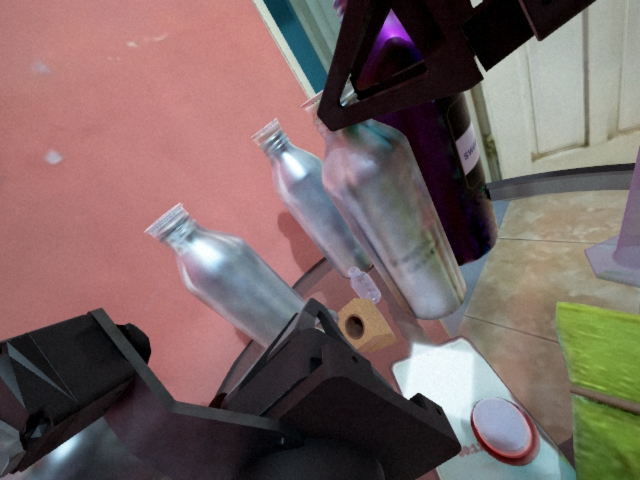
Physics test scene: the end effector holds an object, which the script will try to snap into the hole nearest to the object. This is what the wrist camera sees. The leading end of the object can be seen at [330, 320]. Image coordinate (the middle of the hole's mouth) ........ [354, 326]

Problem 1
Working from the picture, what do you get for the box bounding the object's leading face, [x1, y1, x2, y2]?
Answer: [322, 310, 338, 331]
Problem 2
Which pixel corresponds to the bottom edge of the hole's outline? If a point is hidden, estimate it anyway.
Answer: [355, 337]
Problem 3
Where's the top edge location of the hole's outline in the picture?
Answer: [353, 316]
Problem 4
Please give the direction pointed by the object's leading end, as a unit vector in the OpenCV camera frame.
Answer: [0.62, 0.43, 0.65]
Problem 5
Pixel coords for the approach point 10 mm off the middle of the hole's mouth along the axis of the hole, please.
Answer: [347, 327]
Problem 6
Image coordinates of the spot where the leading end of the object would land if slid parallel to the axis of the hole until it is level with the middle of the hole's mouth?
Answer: [355, 319]
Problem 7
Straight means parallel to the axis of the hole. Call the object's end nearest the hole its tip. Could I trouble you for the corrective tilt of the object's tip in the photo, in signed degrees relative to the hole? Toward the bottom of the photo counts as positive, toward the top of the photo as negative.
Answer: -14°
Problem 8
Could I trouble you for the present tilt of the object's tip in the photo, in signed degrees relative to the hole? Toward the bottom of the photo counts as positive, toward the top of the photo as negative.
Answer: +14°
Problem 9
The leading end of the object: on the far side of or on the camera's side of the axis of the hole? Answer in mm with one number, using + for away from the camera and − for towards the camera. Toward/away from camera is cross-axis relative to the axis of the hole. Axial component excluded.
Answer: -2.6
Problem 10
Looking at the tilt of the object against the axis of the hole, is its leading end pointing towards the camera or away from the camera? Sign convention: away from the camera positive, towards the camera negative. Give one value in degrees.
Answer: 5
